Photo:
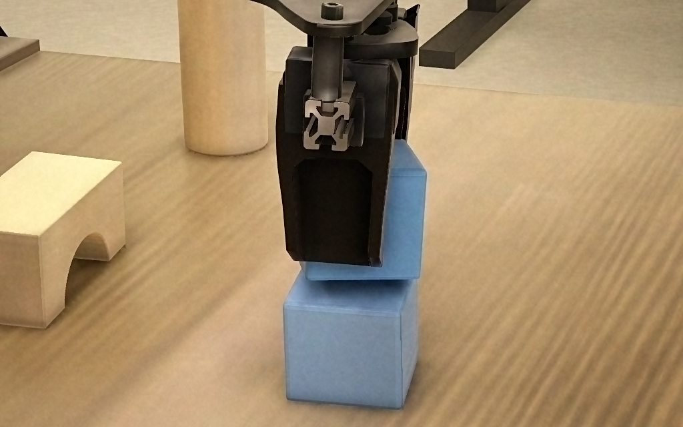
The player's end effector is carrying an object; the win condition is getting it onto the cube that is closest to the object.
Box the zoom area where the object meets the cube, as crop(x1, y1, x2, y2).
crop(260, 160, 500, 400)
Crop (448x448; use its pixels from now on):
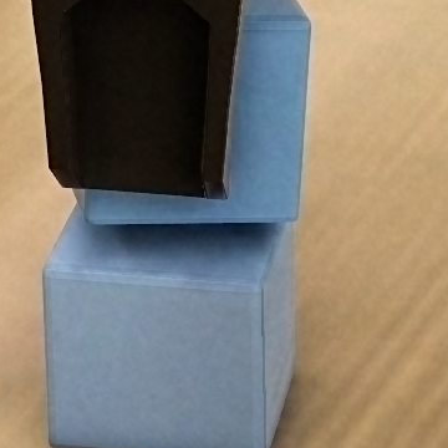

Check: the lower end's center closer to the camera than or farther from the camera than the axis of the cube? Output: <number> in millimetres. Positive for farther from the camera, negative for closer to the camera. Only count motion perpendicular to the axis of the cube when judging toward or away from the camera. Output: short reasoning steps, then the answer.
Lower end at (174, 184), cube at (170, 227)
Gap along the axis ≈ 3.4 mm
Pushed straight on, it lands at (174, 207)
Its miss has a component of 19.6 px farther from the camera
Scale that way ≈ 3.03 px/mm
Offset = 19.6 / 3.03 = 6.5 mm
Final answer: 6.5

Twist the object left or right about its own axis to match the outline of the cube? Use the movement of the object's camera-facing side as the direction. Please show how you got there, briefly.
Across its lower end, its midline runs from (67, 185) to (279, 183)
Matched to the cube, that would run from (69, 172) to (279, 196)
So it's rolled about 21° right
Final answer: left

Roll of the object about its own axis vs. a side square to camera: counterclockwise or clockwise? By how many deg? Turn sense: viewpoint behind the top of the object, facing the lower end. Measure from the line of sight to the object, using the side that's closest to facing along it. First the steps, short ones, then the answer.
Across its lower end, its midline runs from (67, 185) to (279, 183)
Square to the camera, that would run from (67, 178) to (281, 190)
So it's rolled about 11° counterclockwise
Final answer: counterclockwise, 11 degrees

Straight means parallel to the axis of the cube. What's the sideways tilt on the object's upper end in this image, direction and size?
Right, 4°

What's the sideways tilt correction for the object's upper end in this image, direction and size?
Left, 4°

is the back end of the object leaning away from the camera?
yes
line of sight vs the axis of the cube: 66 degrees
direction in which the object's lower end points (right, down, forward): [-0.05, 0.95, 0.32]
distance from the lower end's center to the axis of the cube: 6.5 mm
